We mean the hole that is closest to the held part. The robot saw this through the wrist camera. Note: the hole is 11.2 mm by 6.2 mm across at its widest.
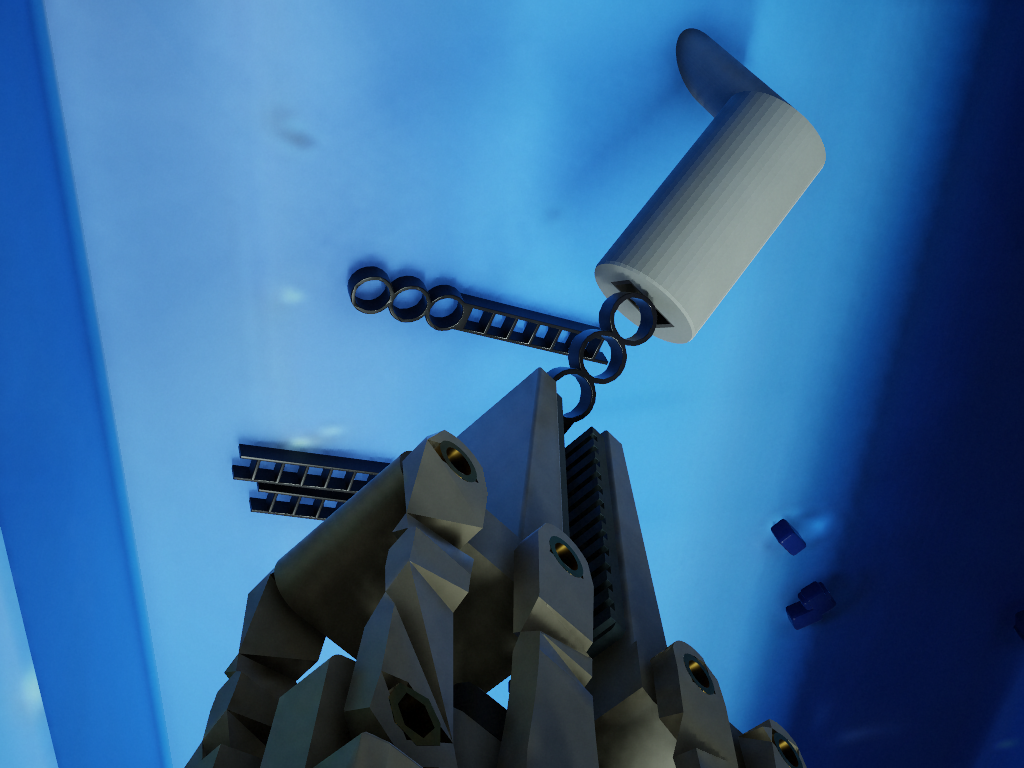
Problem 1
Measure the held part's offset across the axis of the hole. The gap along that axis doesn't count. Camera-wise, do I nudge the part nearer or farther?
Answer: farther

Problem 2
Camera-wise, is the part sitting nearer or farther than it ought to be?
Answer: nearer

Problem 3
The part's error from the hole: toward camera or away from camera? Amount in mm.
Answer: Toward camera, 5.0 mm.

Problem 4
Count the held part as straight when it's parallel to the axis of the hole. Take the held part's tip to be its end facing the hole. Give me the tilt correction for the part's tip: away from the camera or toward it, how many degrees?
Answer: Away from the camera, 4.2°

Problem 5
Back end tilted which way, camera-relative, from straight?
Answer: Away from the camera.

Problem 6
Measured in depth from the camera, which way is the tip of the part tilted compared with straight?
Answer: Toward the camera
